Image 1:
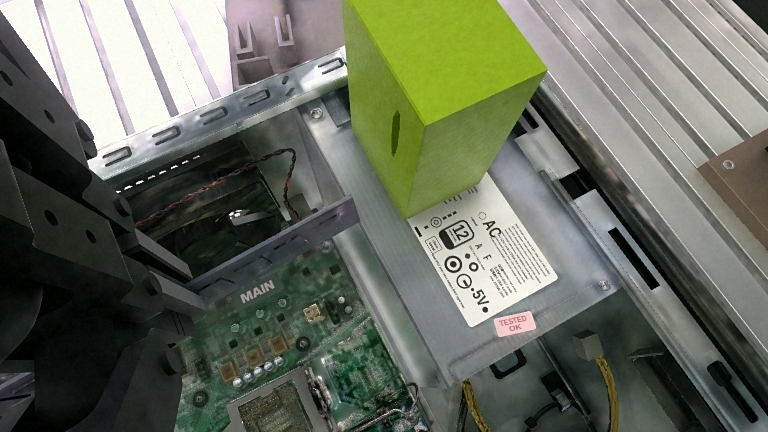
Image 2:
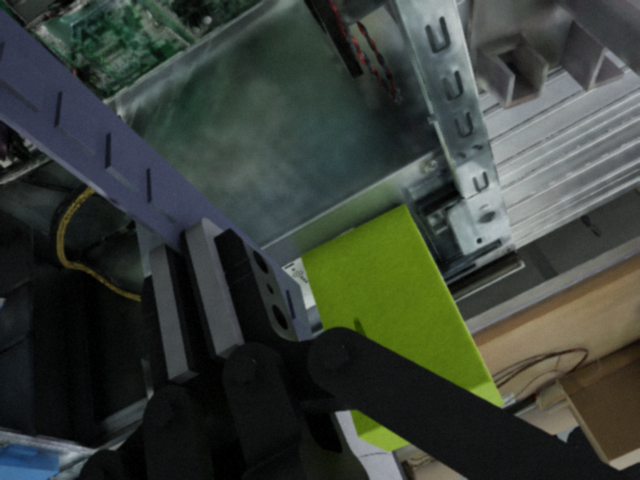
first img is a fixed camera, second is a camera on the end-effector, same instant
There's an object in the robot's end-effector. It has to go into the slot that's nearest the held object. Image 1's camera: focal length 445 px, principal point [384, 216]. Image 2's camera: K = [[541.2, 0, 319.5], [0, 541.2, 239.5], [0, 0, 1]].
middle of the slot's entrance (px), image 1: [395, 135]
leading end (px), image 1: [356, 208]
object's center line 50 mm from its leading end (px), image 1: [219, 283]
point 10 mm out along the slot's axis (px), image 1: [367, 148]
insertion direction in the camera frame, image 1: [0.89, -0.43, 0.17]
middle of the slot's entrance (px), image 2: [367, 352]
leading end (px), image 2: [306, 318]
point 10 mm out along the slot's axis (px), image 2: [358, 344]
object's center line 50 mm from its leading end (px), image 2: [229, 252]
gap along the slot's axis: 20.6 mm
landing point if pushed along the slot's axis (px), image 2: [328, 336]
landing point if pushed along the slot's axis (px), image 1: [410, 182]
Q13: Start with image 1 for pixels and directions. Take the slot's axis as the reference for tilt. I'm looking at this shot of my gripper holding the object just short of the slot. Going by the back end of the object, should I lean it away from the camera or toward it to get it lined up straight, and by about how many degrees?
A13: Toward the camera, 4°
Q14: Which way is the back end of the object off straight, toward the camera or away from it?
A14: Away from the camera, by 4°.
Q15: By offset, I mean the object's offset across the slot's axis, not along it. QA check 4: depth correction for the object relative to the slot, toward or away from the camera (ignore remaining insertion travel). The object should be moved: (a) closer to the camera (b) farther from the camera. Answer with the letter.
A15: a
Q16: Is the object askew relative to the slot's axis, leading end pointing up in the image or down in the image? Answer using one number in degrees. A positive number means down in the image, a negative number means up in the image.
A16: -3
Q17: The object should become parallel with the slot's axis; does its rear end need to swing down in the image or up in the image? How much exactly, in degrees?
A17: up, 3°
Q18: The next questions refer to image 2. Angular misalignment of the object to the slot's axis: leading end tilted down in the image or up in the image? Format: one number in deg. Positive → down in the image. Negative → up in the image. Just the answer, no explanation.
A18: +4
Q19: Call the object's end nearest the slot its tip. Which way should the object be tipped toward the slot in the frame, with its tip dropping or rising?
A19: rising
